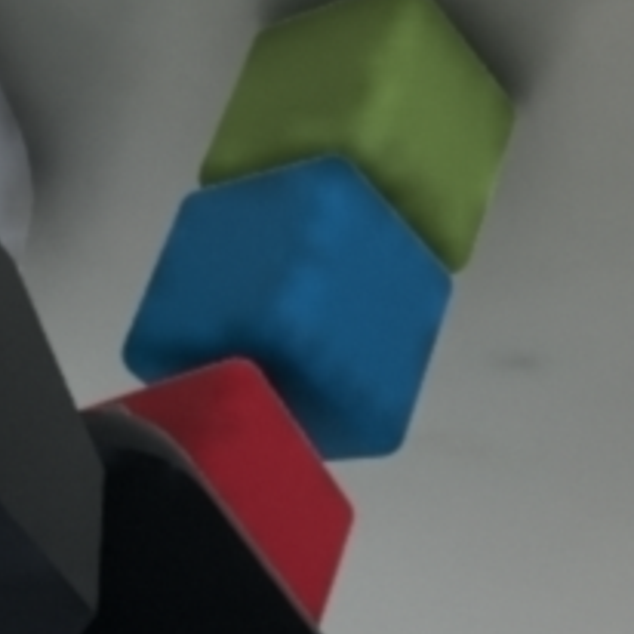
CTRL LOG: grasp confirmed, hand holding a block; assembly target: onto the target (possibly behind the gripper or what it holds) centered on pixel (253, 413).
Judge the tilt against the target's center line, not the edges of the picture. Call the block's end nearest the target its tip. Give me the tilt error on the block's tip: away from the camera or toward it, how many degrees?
Away from the camera, 19°
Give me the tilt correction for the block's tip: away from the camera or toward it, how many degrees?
Toward the camera, 19°
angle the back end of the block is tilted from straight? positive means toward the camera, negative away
+19°
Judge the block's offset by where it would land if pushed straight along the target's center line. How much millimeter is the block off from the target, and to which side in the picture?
2.7 mm to the left
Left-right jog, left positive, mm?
-2.7 mm
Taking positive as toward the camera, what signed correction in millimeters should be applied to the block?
-5.2 mm
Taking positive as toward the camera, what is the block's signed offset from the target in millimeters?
+5.2 mm
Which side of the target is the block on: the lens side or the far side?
the lens side
